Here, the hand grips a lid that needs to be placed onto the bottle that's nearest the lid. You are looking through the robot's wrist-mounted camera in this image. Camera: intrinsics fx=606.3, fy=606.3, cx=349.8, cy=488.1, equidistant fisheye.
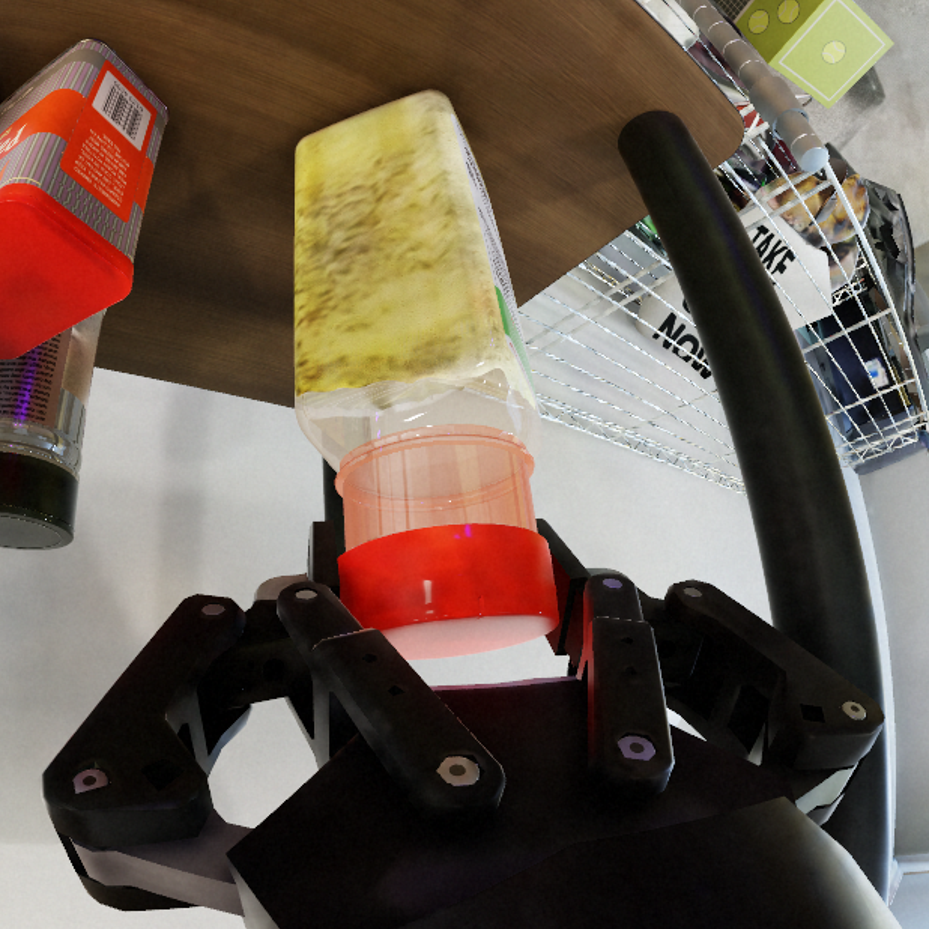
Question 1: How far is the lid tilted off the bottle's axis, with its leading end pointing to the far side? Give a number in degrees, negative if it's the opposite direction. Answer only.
5
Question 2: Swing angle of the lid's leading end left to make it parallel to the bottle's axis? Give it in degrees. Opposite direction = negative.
-1
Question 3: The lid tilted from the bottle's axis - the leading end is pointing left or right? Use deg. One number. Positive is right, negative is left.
-1
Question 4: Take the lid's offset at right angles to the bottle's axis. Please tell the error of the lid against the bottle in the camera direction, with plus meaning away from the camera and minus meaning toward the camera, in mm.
+2.1 mm
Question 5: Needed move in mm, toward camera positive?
2.1 mm
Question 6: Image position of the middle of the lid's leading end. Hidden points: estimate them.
(440, 563)
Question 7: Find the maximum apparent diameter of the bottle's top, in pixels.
200
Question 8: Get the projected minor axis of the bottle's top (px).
71
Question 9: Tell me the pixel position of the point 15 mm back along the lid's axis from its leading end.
(446, 621)
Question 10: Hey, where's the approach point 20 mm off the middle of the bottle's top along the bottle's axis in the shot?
(443, 557)
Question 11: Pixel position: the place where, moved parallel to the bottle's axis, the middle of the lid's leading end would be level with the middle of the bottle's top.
(432, 485)
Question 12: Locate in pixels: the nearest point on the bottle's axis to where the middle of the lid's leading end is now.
(443, 561)
